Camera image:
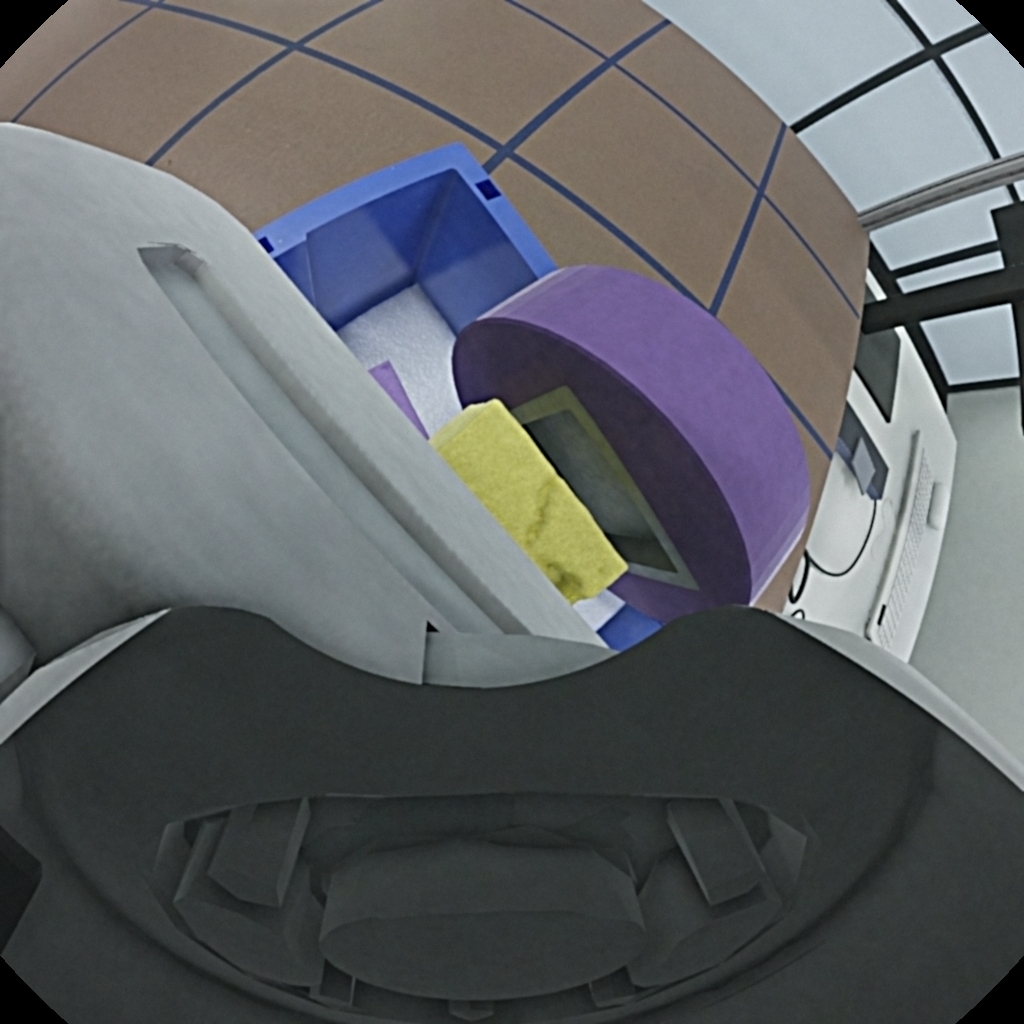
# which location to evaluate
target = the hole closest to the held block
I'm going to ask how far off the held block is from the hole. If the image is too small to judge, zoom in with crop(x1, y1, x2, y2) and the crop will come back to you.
crop(320, 180, 840, 700)
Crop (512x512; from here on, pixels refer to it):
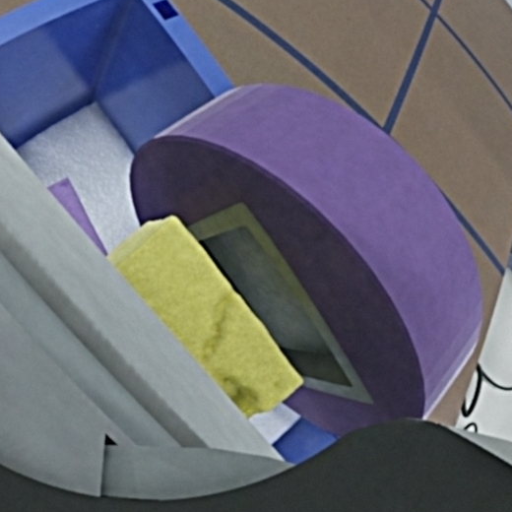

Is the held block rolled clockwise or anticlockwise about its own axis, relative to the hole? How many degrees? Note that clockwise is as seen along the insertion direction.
clockwise, 1.5°

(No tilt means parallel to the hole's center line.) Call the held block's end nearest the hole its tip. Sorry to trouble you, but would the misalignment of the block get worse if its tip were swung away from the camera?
No

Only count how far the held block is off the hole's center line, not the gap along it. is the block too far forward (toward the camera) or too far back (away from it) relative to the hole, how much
too far forward, 18 mm

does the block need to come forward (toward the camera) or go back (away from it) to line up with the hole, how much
back, 18 mm

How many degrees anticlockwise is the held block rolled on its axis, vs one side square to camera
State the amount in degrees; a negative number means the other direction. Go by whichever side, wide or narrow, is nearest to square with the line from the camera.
-15.4
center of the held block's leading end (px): (217, 288)
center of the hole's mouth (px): (255, 311)
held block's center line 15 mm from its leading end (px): (182, 319)
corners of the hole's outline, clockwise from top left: (173, 249), (246, 224), (355, 388), (260, 365)
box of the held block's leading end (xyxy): [147, 212, 308, 381]
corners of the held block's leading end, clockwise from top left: (147, 219), (176, 212), (308, 381), (242, 335)
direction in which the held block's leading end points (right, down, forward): [0.76, -0.65, 0.03]
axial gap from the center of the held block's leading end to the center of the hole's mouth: 12 mm
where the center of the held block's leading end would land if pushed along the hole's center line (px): (242, 267)
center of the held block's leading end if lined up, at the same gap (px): (233, 331)
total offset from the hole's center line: 23 mm
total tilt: 12.4°
